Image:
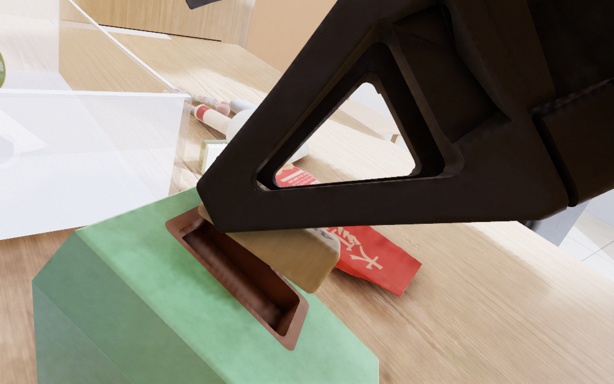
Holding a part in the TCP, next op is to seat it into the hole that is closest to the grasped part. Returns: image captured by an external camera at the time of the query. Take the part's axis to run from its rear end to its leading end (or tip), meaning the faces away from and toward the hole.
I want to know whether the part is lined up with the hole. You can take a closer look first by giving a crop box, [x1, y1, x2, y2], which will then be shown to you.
[110, 134, 360, 384]
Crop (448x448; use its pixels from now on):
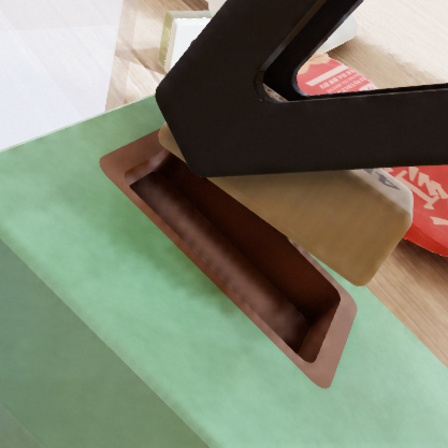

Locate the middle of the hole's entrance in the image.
x=242, y=241

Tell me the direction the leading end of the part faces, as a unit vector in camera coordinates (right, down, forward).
[-0.58, 0.81, 0.08]

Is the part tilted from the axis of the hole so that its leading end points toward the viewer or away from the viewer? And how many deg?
Toward, 8°

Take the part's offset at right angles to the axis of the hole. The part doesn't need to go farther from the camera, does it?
No, it doesn't.

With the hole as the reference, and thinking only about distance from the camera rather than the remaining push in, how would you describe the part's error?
Further from the camera than the target

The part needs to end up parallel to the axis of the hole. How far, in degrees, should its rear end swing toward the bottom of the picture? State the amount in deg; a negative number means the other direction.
10

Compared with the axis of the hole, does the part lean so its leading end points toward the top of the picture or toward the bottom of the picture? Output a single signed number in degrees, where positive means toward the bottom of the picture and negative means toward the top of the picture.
10

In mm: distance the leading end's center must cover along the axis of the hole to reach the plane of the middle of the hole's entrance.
7 mm

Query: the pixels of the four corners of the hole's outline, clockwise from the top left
x=118, y=175, x=185, y=137, x=342, y=295, x=312, y=369

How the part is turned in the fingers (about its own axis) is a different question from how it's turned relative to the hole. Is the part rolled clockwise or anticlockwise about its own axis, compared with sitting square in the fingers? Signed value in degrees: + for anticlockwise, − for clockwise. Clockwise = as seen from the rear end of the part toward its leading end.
0

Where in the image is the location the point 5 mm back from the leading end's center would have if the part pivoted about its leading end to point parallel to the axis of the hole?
x=291, y=182

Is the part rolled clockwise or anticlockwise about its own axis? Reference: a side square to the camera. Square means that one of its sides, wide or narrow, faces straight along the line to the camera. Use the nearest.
Clockwise

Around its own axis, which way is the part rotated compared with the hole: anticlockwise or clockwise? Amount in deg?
Clockwise, 1°
